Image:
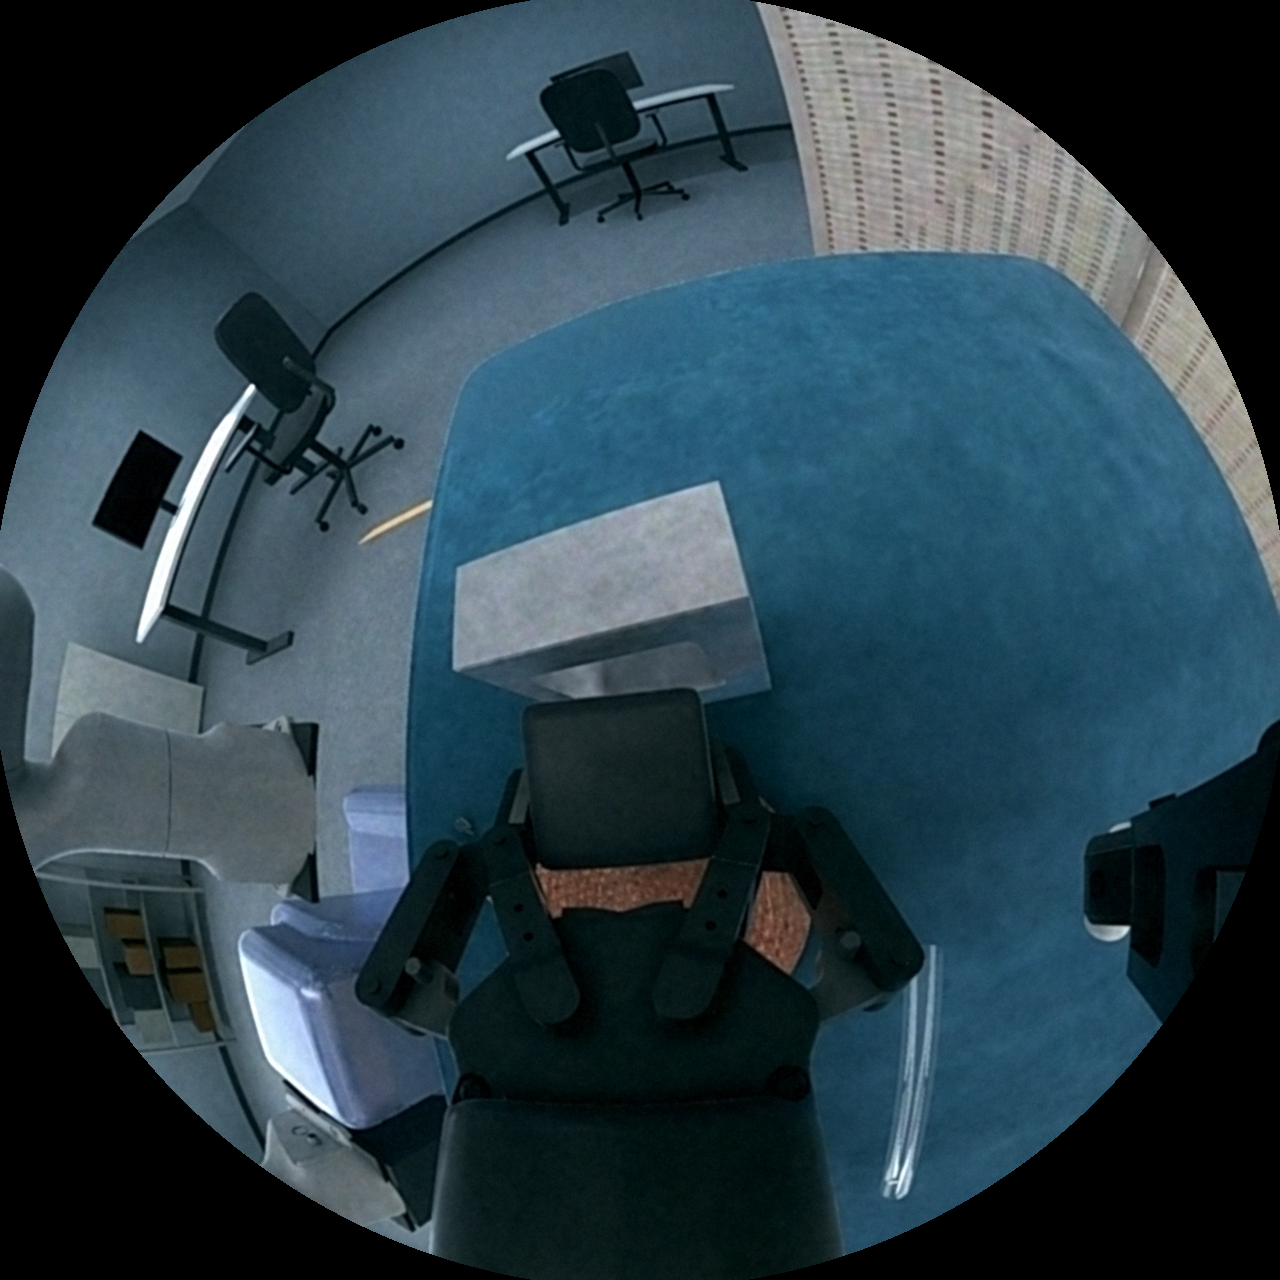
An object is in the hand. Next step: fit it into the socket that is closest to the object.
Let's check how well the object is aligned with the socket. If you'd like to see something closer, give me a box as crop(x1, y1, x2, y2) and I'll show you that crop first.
crop(450, 500, 840, 890)
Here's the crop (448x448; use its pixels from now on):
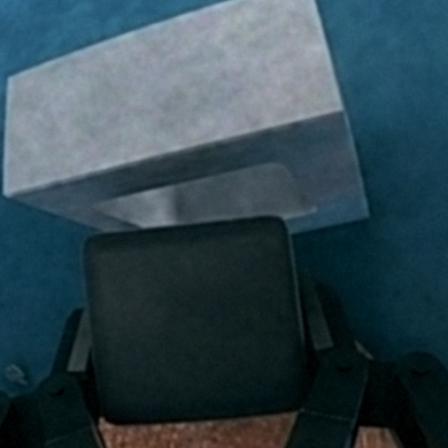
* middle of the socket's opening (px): (216, 209)

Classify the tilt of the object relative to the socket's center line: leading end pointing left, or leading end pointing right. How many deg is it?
1 degree left
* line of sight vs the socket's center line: 75 degrees
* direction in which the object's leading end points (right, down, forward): [-0.13, -0.96, 0.25]

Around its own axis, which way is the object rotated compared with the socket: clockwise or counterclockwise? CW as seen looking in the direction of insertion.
clockwise
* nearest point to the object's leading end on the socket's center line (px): (218, 228)

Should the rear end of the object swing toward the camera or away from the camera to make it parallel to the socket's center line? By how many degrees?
6 degrees toward
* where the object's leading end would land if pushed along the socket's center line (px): (189, 213)

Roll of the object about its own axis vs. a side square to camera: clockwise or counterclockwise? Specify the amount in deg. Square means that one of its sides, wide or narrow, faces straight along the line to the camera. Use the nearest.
5 degrees counterclockwise
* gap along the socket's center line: 6.5 mm
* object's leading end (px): (191, 232)
